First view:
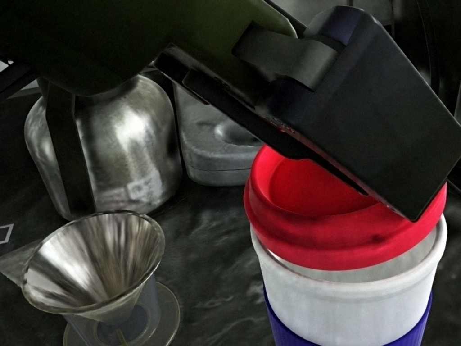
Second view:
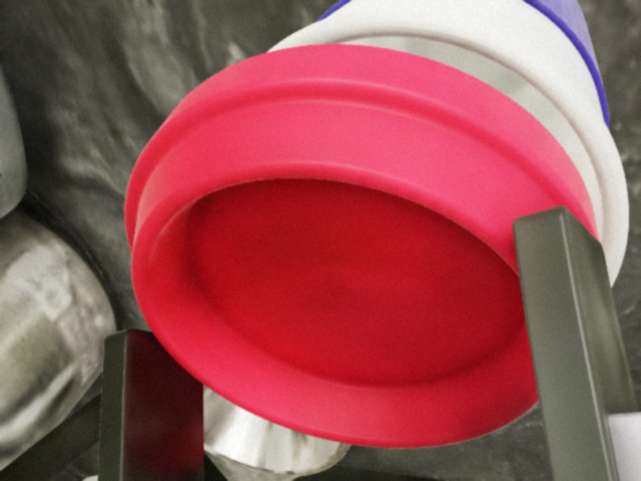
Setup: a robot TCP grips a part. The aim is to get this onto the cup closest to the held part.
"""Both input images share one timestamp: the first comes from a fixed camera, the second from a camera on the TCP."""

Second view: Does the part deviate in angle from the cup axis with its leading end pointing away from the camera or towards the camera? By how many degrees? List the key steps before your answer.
If it were straight, the part would be seen about 38° from end-on
It's seen about 46° from end-on
Its rear end leans 46 - 38 = 8° away from the camera, so its leading end points towards the camera
Answer: 8 degrees towards

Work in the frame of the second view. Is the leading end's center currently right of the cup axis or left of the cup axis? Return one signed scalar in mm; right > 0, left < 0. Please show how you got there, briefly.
Leading end at [358, 247], cup at [396, 230]
Gap along the axis ≈ 8.7 mm
Pushed straight on, it lands at [369, 224]
Its miss has a component of 27.6 px left
Scale that way ≈ 4.71 px/mm
Offset = 27.6 / 4.71 = 5.9 mm
Answer: -5.9

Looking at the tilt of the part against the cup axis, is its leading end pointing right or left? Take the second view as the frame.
Left
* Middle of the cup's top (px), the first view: [343, 216]
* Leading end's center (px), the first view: [341, 194]
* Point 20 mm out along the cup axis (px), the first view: [343, 182]
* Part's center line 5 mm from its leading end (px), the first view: [340, 186]
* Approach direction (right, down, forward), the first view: [0.14, 0.82, 0.55]
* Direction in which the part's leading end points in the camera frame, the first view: [0.30, 0.75, 0.59]
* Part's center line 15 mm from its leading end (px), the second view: [343, 302]
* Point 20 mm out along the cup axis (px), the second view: [374, 286]
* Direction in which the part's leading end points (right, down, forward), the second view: [0.23, -0.69, 0.69]
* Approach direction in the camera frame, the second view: [0.30, -0.55, 0.78]
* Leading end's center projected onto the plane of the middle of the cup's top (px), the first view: [341, 208]
